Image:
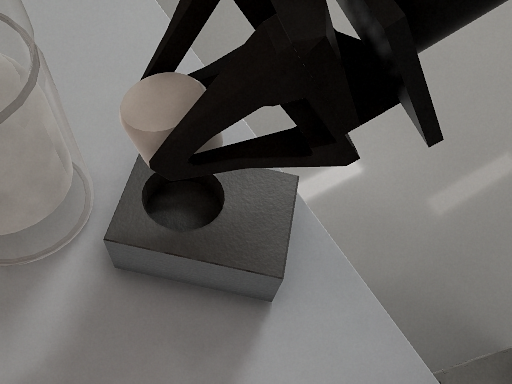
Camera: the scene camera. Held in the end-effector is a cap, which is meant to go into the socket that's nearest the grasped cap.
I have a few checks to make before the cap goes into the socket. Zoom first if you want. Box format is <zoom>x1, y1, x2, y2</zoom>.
<zoom>50, 70, 270, 290</zoom>
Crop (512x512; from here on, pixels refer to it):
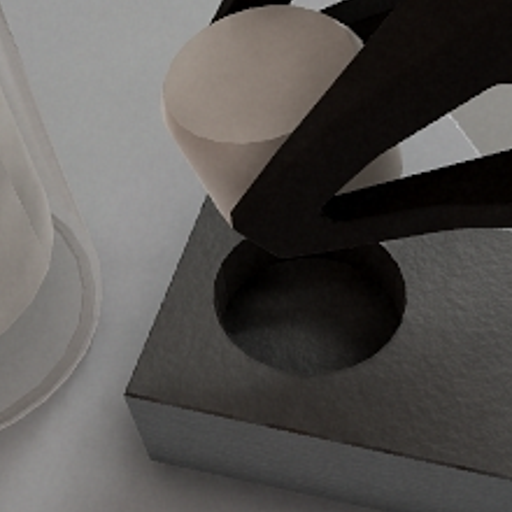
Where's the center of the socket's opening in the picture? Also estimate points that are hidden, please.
[311, 292]
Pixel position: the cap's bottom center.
[308, 173]
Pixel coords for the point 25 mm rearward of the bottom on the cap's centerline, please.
[268, 86]
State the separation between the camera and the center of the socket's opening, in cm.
23.0 cm
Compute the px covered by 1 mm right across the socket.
4.5
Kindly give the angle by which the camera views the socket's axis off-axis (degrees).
31°
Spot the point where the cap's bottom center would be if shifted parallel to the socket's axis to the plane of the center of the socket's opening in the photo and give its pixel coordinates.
[311, 275]
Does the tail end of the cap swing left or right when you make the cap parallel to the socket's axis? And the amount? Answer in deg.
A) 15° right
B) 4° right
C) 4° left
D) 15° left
A
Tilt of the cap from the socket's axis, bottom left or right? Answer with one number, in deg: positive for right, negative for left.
15
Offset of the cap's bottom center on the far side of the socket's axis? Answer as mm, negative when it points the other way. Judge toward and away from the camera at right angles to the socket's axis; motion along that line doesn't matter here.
5
